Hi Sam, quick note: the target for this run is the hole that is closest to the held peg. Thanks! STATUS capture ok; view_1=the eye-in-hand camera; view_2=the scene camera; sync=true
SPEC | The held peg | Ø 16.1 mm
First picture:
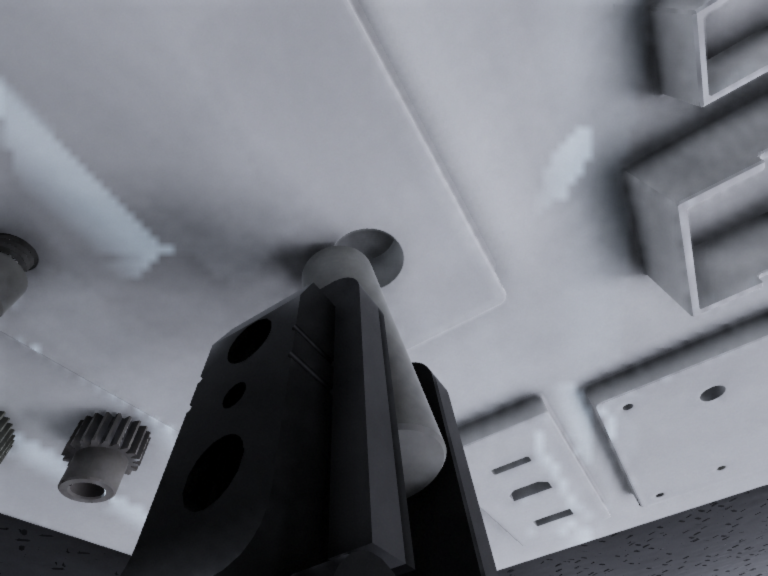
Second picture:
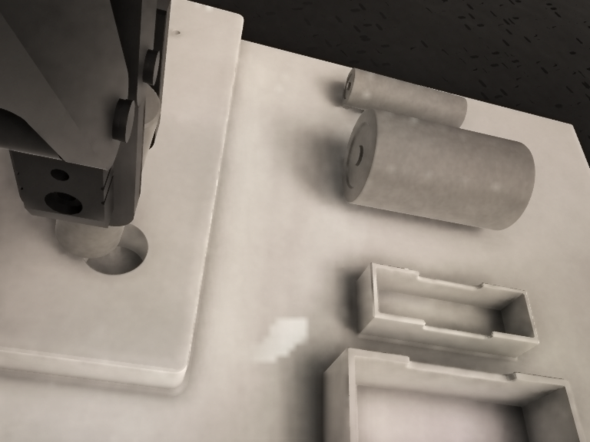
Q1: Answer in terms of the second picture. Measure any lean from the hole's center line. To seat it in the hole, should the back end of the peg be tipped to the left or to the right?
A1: left

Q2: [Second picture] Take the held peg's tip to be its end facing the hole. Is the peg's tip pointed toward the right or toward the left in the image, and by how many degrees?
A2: Toward the left, 9°

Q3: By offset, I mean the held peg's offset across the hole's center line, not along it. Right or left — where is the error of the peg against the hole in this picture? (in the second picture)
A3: Left

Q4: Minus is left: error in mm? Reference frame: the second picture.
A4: -6 mm

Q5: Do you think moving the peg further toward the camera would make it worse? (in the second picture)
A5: No
